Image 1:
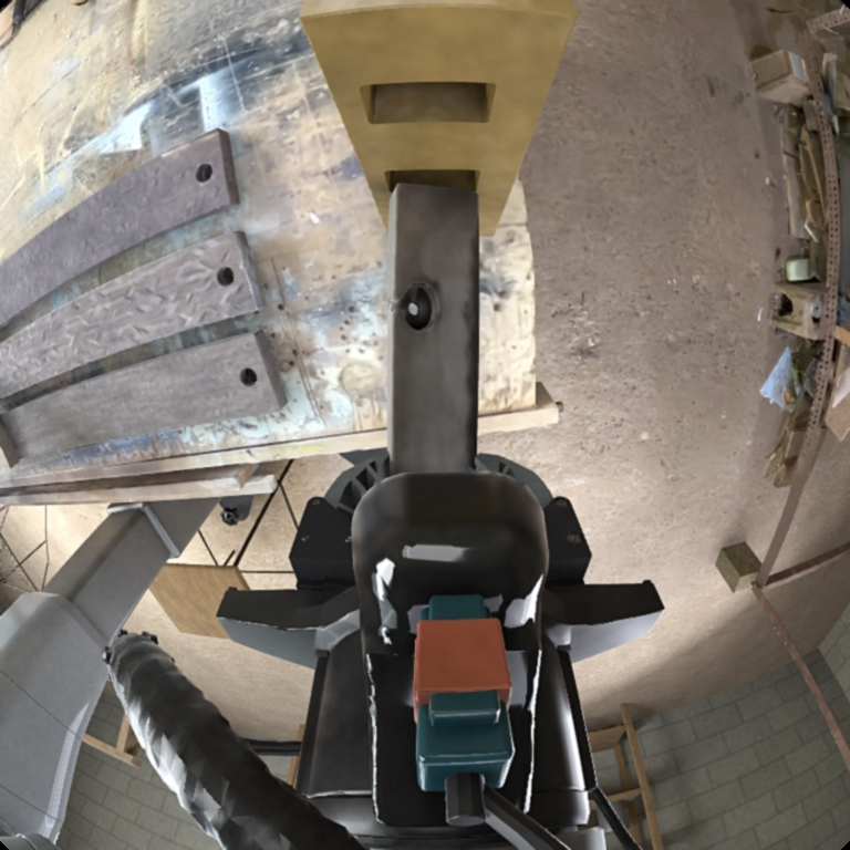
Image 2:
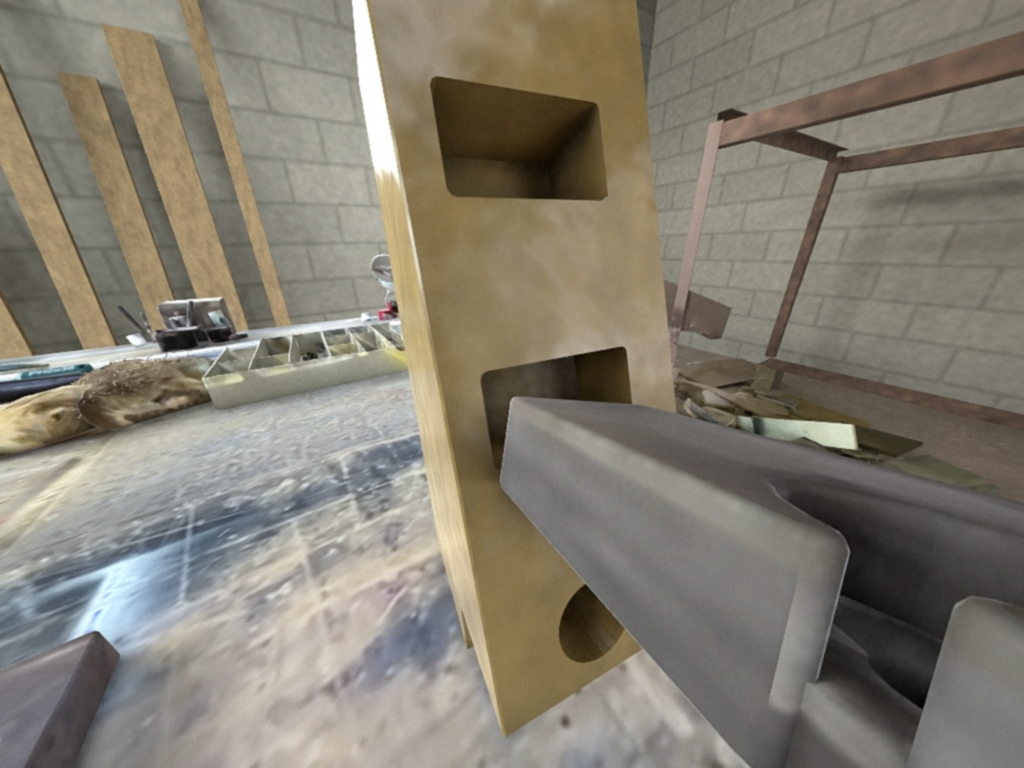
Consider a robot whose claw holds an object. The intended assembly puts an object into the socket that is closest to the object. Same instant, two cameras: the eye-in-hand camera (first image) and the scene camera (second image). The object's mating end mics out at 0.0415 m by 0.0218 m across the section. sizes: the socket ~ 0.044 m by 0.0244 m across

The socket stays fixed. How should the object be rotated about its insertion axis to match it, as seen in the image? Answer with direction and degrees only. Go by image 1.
counterclockwise 15 degrees
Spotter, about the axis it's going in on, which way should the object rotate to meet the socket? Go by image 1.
Counterclockwise
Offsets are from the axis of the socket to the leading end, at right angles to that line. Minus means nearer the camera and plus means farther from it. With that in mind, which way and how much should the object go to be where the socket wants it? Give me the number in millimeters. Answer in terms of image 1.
-9.7 mm
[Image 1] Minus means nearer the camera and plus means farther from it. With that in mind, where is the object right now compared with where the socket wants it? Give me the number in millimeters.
+9.7 mm
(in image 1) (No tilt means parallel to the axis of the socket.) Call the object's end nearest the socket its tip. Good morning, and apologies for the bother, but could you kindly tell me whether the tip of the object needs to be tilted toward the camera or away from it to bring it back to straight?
Away
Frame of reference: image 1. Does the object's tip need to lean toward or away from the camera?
It needs to lean away from the camera.
